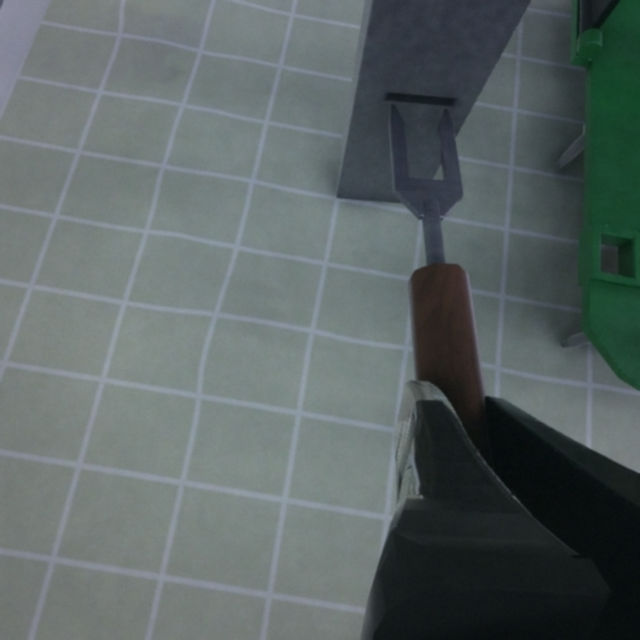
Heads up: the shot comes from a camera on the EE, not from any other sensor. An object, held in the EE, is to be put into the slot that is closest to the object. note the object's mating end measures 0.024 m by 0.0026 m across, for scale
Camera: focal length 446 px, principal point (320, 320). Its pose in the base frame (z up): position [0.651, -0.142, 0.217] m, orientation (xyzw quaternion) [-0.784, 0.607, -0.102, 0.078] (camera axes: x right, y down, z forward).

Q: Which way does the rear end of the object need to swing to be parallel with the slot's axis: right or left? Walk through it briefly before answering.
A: Leading end at (419, 109)
50 mm back along its center line: (430, 216)
If it were straight, that would be at (419, 229)
The difference has a component of 11.4 px right
At about 3.01 px/mm, that's 11.4 / 3.01 = 3.8 mm
Its rear end leans asin(3.8 / 50) = 4° that way, so its leading end points left
Answer: Left

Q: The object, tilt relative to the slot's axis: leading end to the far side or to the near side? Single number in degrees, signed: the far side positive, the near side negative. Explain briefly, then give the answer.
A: If it were straight, the object would be seen about 50° from end-on
It's seen about 41° from end-on
Its rear end leans 50 - 41 = 9° to the near side, so its leading end points to the far side
Answer: 9

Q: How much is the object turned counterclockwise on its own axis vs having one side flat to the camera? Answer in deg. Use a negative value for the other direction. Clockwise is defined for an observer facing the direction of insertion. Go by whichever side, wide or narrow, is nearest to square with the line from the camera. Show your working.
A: Across its leading end, its midline runs from (390, 106) to (447, 111)
Square to the camera, that would run from (389, 115) to (449, 102)
So it's rolled about 21° clockwise
Answer: -21

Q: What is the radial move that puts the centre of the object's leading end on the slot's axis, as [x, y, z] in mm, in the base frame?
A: [0.0, 0.1, 1.9]

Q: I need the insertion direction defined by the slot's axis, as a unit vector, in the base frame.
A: [0.98, 0.19, 0.00]

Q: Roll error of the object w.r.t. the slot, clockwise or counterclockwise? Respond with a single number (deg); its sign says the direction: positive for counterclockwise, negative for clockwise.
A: -1

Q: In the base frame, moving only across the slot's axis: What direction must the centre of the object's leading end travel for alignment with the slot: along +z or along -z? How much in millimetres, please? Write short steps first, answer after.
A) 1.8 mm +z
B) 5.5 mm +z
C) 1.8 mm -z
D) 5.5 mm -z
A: Move right ≈ 0.4 mm, along [0.18, -0.94, 0.27]
Move to the far side ≈ -1.8 mm, along [0.05, -0.27, -0.96]
z: 0.4 × 0.27 + -1.8 × -0.96 = 1.8 mm
Answer: A

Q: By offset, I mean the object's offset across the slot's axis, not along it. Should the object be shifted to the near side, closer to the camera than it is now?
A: Yes

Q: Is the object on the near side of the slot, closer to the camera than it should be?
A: No

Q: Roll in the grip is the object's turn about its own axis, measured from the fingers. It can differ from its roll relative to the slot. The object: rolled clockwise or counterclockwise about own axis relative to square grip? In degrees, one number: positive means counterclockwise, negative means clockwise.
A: 0

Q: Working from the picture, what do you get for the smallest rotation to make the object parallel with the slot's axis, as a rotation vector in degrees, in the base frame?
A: [2, -10, -2]

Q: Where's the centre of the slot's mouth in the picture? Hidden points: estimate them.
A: (420, 99)

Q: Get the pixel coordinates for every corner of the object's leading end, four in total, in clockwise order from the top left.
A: (390, 103), (449, 108), (446, 114), (389, 109)

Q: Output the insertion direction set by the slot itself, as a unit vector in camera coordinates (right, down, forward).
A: [0.05, -0.97, 0.25]

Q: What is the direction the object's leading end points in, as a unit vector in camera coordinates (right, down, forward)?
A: [0.01, -0.91, 0.42]

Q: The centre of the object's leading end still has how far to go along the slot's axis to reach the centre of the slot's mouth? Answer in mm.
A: 2.7 mm

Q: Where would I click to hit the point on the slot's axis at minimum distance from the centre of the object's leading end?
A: (420, 105)

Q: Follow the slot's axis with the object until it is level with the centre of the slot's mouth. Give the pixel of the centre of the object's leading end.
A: (419, 102)
